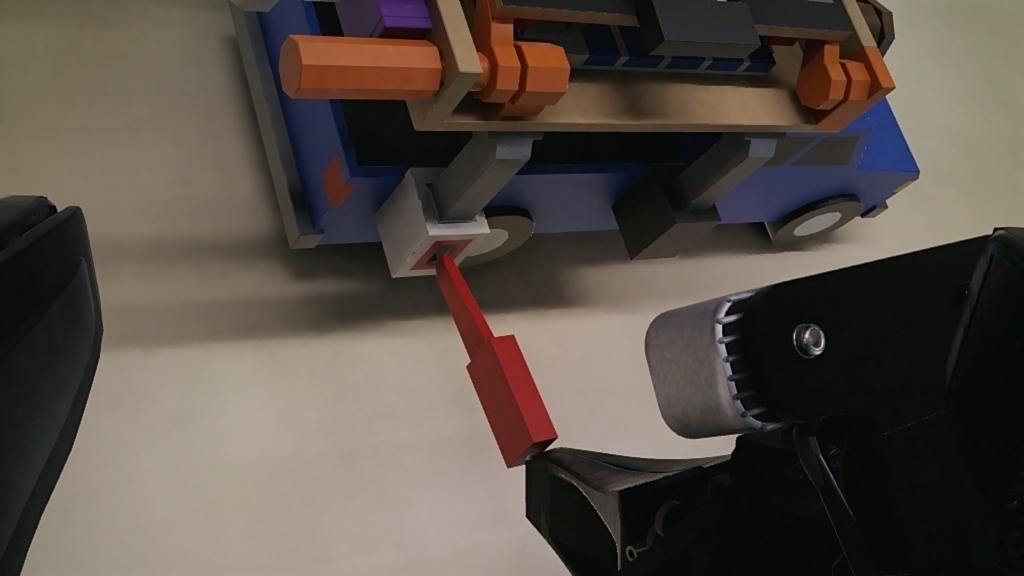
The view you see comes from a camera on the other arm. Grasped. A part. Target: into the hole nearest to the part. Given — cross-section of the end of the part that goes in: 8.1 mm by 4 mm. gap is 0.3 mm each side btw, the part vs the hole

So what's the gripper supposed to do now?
Swing the part's rear end 6° to the left and 4° away from the viewer, pivoting on its leading end. Then slide it straight in.
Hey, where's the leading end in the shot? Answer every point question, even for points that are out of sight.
(441, 258)
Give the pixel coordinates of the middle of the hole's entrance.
(441, 254)
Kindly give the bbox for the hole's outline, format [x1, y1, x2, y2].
[425, 244, 457, 264]
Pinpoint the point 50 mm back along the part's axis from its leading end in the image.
(498, 395)
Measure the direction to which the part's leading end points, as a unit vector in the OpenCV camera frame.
[-0.37, -0.84, 0.40]
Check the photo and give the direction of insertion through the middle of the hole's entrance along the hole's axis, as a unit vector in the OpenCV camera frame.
[-0.27, -0.90, 0.33]
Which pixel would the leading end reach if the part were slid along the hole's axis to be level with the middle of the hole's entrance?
(440, 254)
